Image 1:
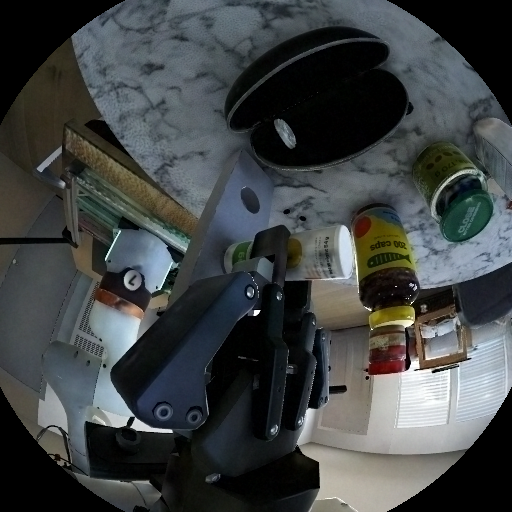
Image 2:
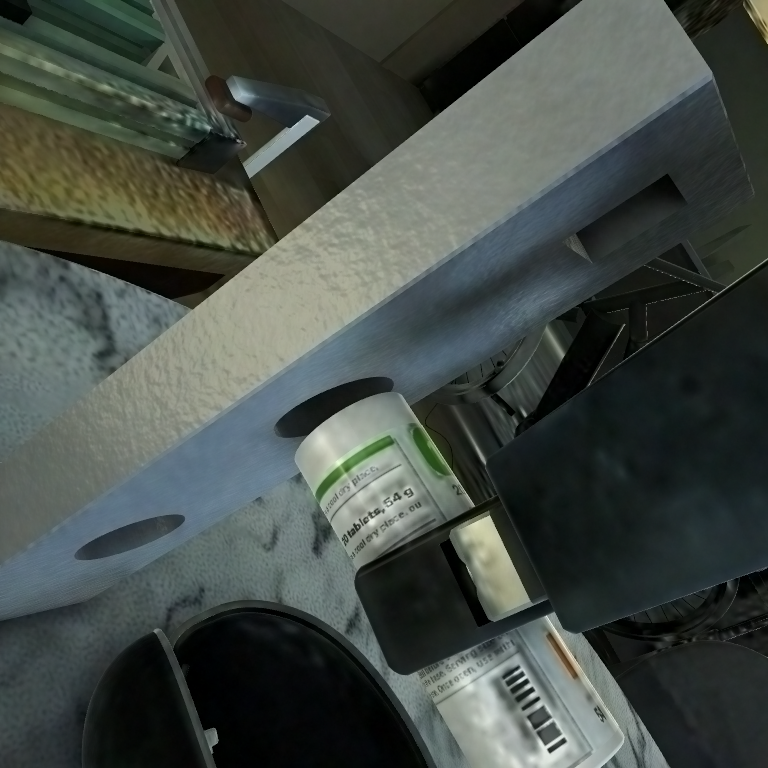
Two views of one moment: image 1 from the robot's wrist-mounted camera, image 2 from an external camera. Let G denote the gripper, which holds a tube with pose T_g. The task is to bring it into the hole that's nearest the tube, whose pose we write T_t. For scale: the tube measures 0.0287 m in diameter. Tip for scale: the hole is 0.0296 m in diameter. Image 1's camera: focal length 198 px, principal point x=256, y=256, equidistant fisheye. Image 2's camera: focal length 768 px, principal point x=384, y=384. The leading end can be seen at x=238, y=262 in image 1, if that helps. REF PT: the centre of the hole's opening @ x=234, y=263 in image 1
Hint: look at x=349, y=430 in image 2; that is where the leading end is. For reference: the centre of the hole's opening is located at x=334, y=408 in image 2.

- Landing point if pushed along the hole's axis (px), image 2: x=340, y=407
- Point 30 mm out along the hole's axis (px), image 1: x=265, y=255
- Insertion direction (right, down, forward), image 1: [-0.78, 0.22, 0.59]
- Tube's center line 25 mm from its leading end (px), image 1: x=263, y=259
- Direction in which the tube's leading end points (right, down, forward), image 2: [-0.51, -0.79, 0.35]
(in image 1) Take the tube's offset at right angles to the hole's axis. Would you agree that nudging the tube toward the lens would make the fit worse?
Yes
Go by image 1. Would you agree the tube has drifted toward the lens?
Yes
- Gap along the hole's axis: 6 mm
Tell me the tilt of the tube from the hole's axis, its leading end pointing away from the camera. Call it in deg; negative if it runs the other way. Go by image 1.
5.9
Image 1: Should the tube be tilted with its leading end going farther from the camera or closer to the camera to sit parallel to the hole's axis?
Closer
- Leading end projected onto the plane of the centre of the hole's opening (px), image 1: x=233, y=263
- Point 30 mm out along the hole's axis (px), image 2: x=386, y=530
